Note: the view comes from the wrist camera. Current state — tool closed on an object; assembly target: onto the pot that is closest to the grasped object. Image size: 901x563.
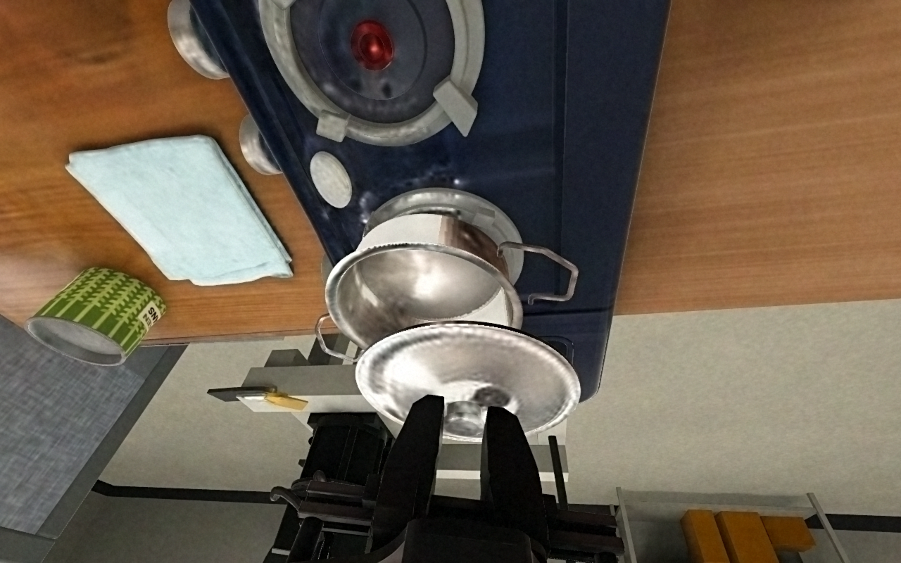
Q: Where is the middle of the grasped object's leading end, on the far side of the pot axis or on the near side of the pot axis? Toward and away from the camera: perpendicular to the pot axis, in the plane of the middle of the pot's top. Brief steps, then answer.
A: Leading end at x=466, y=390, pot at x=422, y=318
Gap along the axis ≈ 29.4 mm
Pushed straight on, it lands at x=469, y=335
Its miss has a component of 10.8 px to the far side
Scale that way ≈ 1.26 px/mm
Offset = 10.8 / 1.26 = 8.6 mm
Final answer: far side
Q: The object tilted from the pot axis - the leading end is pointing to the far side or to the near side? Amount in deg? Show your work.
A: If it were straight, the object would be seen about 62° from end-on
It's seen about 60° from end-on
Its tail end leans 62 - 60 = 2° to the near side, so its leading end points to the far side
Final answer: 2° to the far side
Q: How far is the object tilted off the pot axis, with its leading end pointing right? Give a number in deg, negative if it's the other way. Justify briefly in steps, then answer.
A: Leading end at x=466, y=390
10 mm back along its center line: x=464, y=412
If it were straight, that would be at x=465, y=412
The difference has a component of 0.4 px left
At about 2.41 px/mm, that's 0.4 / 2.41 = 0.2 mm
Its tail end leans asin(0.2 / 10) = 1° that way, so its leading end points right
Final answer: 1
